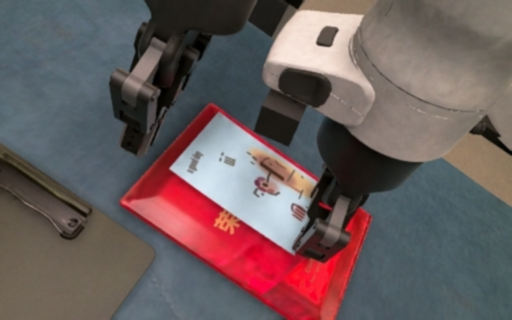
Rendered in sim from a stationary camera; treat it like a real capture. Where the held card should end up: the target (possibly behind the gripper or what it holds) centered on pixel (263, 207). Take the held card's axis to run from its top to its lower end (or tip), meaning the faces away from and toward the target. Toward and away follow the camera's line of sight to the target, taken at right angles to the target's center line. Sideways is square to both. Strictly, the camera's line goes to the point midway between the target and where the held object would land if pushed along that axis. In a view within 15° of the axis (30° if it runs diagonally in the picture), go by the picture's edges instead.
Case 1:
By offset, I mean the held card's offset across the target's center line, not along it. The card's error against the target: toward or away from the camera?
Away
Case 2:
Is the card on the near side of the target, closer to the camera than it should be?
No
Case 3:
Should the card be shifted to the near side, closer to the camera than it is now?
Yes
